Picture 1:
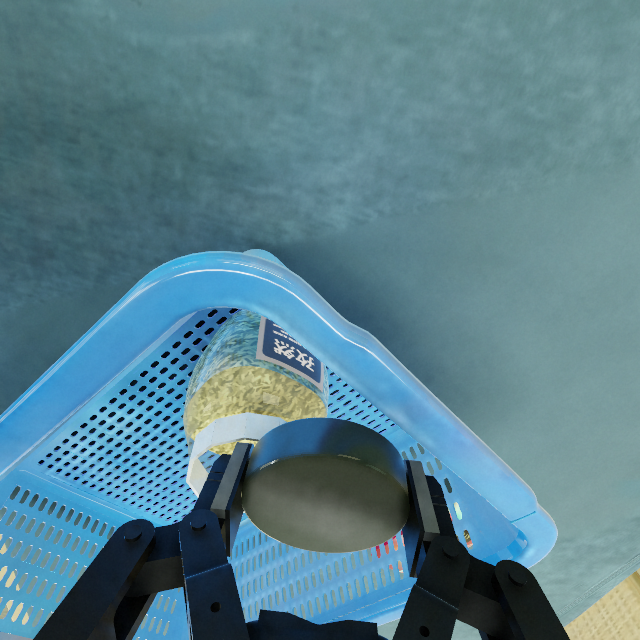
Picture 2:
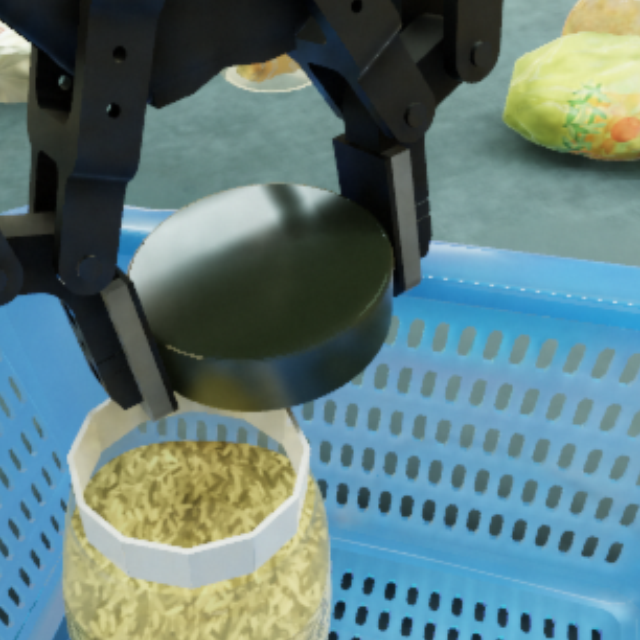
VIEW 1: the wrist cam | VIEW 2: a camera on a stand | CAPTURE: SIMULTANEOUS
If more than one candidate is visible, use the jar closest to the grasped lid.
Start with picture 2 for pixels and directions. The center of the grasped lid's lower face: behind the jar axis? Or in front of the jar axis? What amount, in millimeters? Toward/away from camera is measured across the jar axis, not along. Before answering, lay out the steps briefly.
Picture 2: leading end at [263, 317], jar at [188, 452]
Picture 1: leading end at [326, 470], jar at [249, 479]
Let g be the gap along the axis, d the offset away from picture 2's camera, and s the offset to the right in picture 2
s ≈ 19.8 mm
In picture 2 it looks 32.4 mm out along the axis: 0.66 g + 0.75 d - 0.06 s = 32.4
In picture 1 it looks -4.8 mm out along the axis: 0.83 g - 0.52 d + 0.21 s = -4.8
Solving: g = 11.1 mm, d = 35.0 mm
Answer: behind, 35.0 mm
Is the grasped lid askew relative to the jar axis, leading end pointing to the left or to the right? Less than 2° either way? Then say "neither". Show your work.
Leading end at [263, 317]
10 mm back along its center line: [259, 287]
If it were straight, that would be at [264, 285]
The difference has a component of 4.9 px to the left
At about 4.08 px/mm, that's 4.9 / 4.08 = 1.2 mm
Its back end leans asin(1.2 / 10) = 7° that way, so its leading end points to the right
Answer: right
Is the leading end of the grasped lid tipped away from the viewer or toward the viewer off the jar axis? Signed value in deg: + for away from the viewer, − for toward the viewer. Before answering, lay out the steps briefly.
If it were straight, the grasped lid would be seen about 51° from end-on
It's seen about 47° from end-on
Its back end leans 51 - 47 = 4° toward the viewer, so its leading end points away from the viewer
Answer: 4
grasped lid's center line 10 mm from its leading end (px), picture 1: [325, 492]
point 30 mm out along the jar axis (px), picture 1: [242, 545]
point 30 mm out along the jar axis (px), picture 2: [178, 358]
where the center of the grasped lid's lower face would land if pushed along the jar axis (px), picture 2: [263, 350]
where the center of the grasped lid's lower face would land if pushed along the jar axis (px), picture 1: [324, 448]
